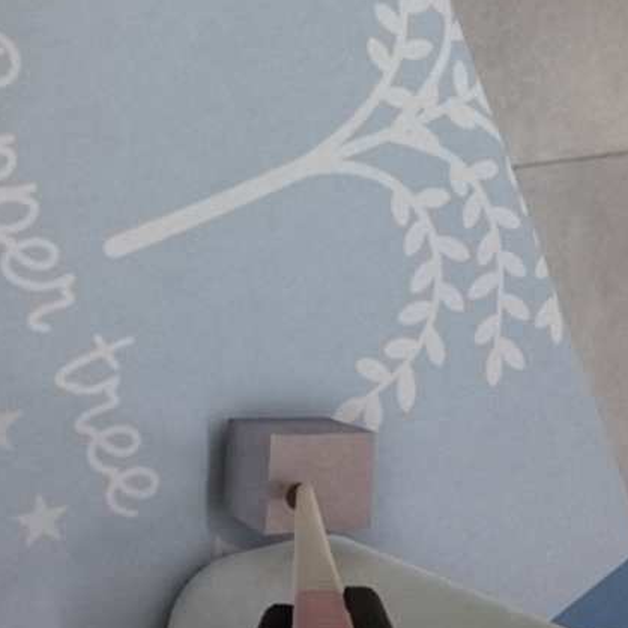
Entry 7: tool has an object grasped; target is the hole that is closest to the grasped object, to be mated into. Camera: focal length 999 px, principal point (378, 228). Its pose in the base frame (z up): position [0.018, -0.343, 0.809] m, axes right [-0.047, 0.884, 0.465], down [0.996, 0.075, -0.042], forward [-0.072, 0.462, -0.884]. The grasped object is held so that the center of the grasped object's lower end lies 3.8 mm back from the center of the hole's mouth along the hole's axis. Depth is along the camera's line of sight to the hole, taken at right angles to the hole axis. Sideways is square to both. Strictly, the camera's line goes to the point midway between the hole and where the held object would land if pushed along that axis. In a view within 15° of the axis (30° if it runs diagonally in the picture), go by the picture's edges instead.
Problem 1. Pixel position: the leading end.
(304, 491)
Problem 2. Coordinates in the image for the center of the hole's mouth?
(298, 496)
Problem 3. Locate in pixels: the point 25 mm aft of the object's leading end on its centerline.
(305, 501)
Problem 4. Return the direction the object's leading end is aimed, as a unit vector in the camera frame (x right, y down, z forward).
[-0.08, 0.17, 0.98]
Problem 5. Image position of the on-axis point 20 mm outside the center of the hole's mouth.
(331, 512)
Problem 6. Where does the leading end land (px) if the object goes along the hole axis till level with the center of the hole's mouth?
(298, 488)
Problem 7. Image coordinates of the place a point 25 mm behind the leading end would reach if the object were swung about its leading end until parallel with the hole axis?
(347, 512)
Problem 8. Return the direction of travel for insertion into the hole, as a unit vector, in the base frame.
[0.00, 0.00, -1.00]
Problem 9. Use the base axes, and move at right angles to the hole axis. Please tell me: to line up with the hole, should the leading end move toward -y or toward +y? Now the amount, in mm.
0.0 mm
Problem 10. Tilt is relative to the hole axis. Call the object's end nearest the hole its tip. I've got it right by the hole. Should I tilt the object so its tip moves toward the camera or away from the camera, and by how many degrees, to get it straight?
Tip toward the camera, 24°
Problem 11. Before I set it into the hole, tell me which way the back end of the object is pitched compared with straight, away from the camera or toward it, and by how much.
Toward the camera by 24°
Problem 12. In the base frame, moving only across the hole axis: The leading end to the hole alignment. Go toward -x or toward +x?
+x
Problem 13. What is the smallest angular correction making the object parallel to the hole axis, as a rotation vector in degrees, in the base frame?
[-23, 6, 0]
